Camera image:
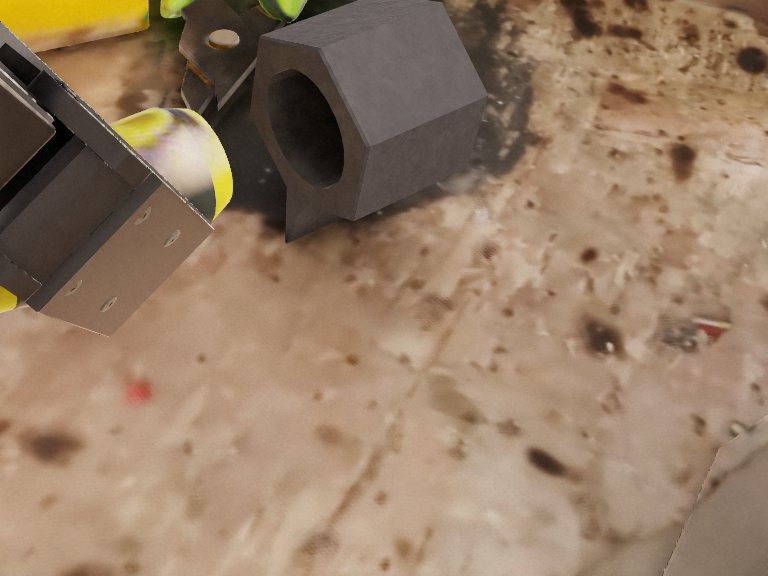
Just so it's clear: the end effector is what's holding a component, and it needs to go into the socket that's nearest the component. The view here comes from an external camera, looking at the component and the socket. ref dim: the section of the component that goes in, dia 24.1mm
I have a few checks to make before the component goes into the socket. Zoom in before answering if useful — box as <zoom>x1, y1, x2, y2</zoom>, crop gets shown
<zoom>130, 0, 420, 290</zoom>
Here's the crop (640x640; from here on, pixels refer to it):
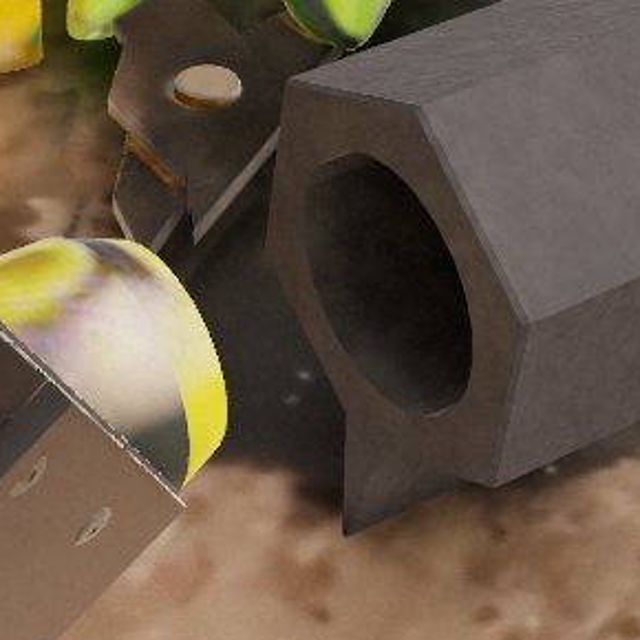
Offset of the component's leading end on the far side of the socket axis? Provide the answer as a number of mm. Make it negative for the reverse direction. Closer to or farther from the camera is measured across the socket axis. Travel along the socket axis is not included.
-3.6
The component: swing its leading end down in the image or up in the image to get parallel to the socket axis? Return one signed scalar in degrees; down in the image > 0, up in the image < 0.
1
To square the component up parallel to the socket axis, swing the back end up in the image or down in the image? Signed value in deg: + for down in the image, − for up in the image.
-1
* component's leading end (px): x=176, y=341
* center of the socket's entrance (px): x=385, y=285
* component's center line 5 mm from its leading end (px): x=126, y=363
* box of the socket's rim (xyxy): [303, 149, 472, 417]
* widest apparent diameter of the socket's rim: 286 px
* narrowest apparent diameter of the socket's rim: 140 px
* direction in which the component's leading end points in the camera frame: [0.77, -0.41, 0.49]
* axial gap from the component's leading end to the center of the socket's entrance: 22.7 mm
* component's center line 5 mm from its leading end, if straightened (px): x=126, y=362
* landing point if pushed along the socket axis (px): x=394, y=252
